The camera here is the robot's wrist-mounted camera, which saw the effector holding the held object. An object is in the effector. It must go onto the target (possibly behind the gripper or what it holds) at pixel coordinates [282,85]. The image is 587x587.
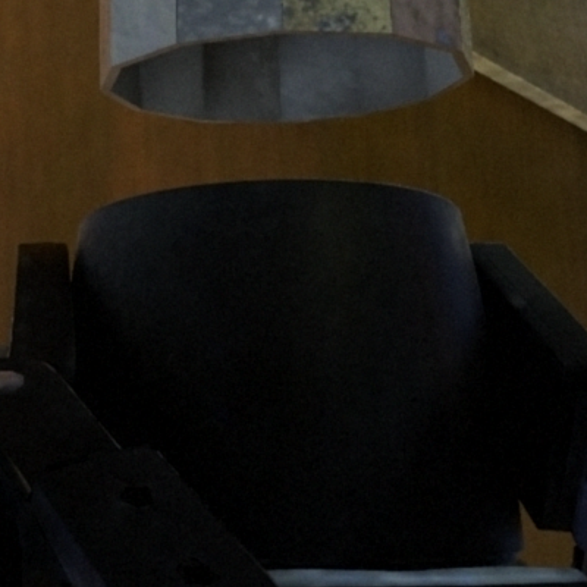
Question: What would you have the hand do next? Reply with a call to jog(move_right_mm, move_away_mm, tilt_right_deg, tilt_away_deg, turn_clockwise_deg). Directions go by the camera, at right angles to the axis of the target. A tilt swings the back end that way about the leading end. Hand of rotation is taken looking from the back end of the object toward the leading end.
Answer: jog(3.3, -3.7, -1, 3, 0)
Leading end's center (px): (265, 220)
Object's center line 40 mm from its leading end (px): (281, 529)
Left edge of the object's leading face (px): (80, 227)
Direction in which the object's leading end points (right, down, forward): [-0.01, -0.96, 0.28]
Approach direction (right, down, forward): [-0.01, -0.97, 0.23]
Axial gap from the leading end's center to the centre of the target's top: 1.79 cm
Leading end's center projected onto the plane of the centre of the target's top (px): (259, 93)
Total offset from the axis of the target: 0.50 cm
